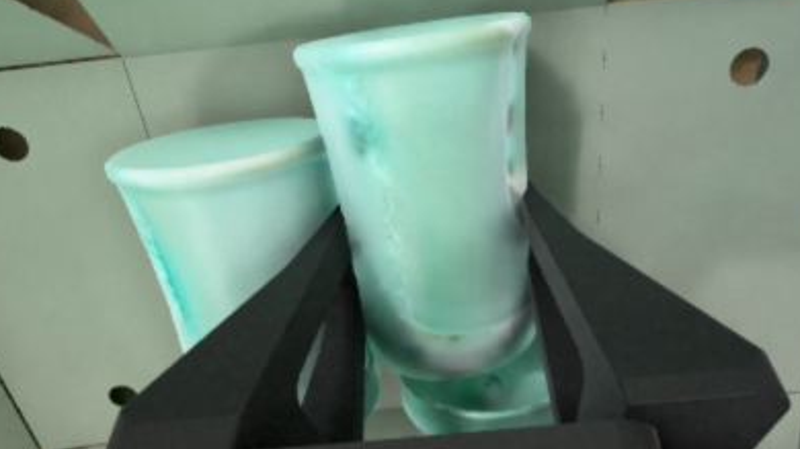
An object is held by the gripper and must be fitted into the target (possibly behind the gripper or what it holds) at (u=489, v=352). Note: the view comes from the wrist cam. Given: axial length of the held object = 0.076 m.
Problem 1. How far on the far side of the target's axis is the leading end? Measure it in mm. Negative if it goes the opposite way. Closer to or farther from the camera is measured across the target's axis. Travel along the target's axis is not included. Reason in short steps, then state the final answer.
Leading end at [451, 325], target at [489, 352]
Gap along the axis ≈ 8.2 mm
Pushed straight in, it lands at [454, 350]
Its miss has a component of 5.7 px away from the camera
Scale that way ≈ 2.07 px/mm
Offset = 5.7 / 2.07 = 2.8 mm
So: 2.8

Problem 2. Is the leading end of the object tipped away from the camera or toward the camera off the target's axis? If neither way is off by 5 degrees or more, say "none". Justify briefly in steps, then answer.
If it were straight, the object would be seen about 58° from end-on
It's seen about 57° from end-on
Its rear end leans 58 - 57 = 1° toward the camera, so its leading end points away from the camera
So: none

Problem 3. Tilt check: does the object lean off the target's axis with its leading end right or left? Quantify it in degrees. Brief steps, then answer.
Leading end at [451, 325]
50 mm back along its center line: [427, 149]
If it were straight, that would be at [431, 148]
The difference has a component of 3.9 px left
At about 4.22 px/mm, that's 3.9 / 4.22 = 0.9 mm
Its rear end leans asin(0.9 / 50) = 1° that way, so its leading end points right
So: right, 1 degree

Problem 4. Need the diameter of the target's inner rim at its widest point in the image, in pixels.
173 px

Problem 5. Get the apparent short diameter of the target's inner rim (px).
102 px
